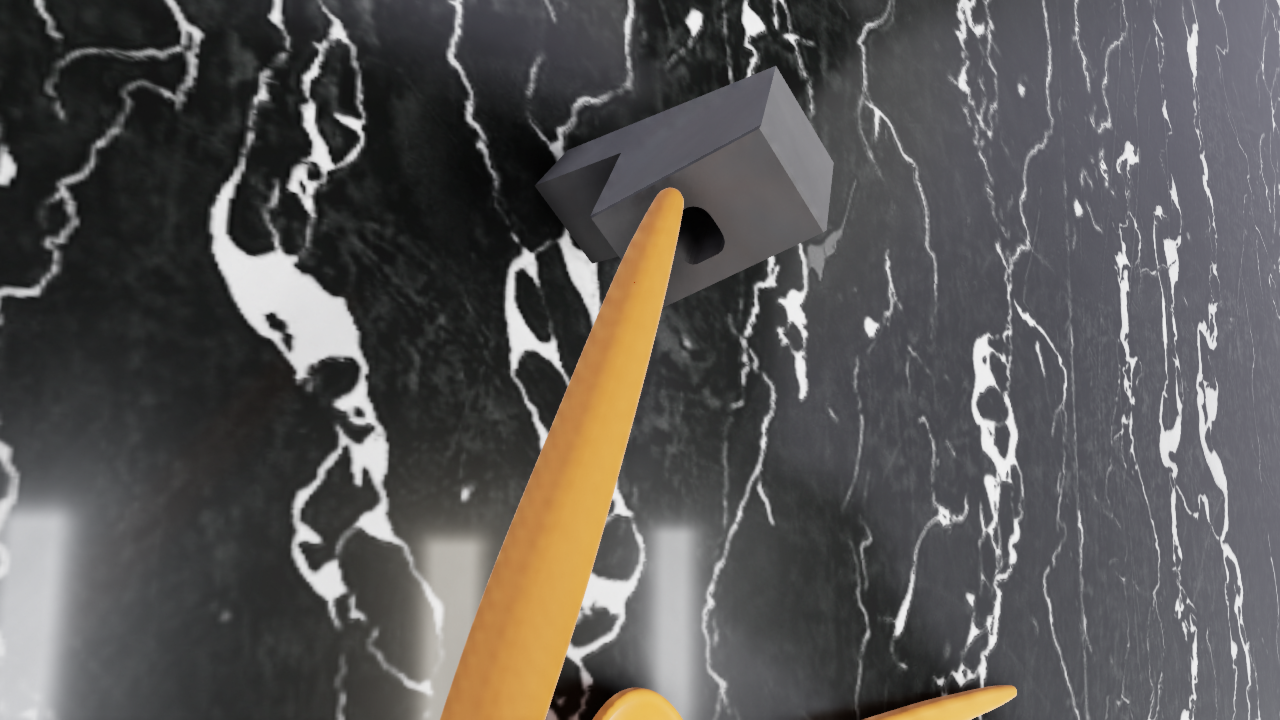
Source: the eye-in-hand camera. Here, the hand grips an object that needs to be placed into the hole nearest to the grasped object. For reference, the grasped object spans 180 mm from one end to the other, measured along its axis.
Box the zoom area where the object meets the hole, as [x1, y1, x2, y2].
[480, 40, 790, 350]
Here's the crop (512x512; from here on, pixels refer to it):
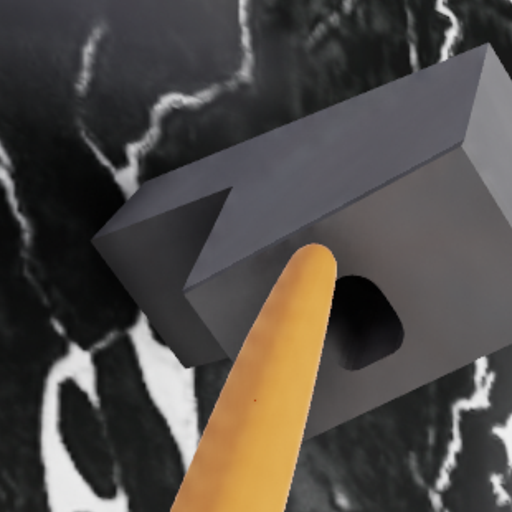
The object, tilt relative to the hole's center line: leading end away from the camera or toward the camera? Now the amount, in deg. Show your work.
If it were straight, the object would be seen about 28° from end-on
It's seen about 37° from end-on
Its back end leans 37 - 28 = 9° away from the camera, so its leading end points toward the camera
=> 9 degrees toward
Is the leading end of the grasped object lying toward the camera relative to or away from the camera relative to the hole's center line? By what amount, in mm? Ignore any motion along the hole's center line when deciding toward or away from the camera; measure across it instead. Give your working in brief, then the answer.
Leading end at (318, 252), hole at (351, 323)
Gap along the axis ≈ 2.1 mm
Pushed straight in, it lands at (322, 242)
Its miss has a component of 67.6 px toward the camera
Scale that way ≈ 9.4 px/mm
Offset = 67.6 / 9.4 = 7.2 mm
=> 7.2 mm toward
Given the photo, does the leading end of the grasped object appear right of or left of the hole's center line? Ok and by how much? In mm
5.0 mm left
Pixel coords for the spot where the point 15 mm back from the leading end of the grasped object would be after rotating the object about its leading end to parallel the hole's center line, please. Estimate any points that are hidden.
(289, 331)
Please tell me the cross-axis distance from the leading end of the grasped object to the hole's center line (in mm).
8.8
